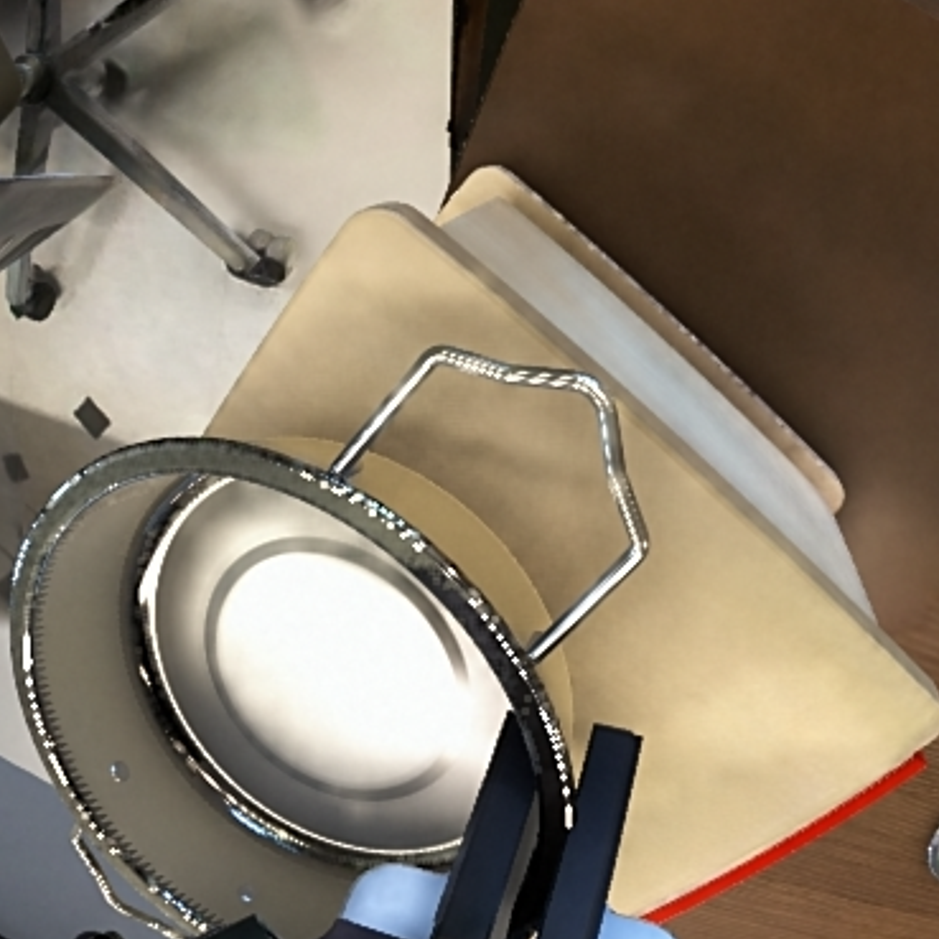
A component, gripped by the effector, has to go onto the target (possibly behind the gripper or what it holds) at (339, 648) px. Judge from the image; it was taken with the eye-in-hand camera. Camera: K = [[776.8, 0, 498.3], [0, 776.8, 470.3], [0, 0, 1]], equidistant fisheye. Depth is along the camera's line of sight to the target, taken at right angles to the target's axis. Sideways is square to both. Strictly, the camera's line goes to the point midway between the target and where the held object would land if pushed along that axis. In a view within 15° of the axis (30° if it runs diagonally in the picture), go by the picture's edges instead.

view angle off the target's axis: 44°
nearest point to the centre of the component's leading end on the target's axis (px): [315, 691]
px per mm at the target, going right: 5.1
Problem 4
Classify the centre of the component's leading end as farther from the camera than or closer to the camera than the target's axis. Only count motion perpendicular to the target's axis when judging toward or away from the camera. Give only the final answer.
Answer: closer
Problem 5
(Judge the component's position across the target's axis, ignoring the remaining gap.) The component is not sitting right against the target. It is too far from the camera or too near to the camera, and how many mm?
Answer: Too near to the camera, by 5.3 mm.
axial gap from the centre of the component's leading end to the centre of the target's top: 13.4 mm
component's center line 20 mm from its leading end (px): [276, 733]
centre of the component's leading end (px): [329, 677]
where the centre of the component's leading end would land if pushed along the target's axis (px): [353, 634]
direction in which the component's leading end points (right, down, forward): [0.25, -0.22, 0.94]
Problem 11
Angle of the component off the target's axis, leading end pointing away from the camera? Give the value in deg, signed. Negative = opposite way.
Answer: 8
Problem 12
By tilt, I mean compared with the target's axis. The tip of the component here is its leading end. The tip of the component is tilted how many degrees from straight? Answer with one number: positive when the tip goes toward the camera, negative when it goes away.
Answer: -8°
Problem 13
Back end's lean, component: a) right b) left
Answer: b
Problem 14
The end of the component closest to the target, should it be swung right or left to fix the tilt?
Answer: It should be swung left.
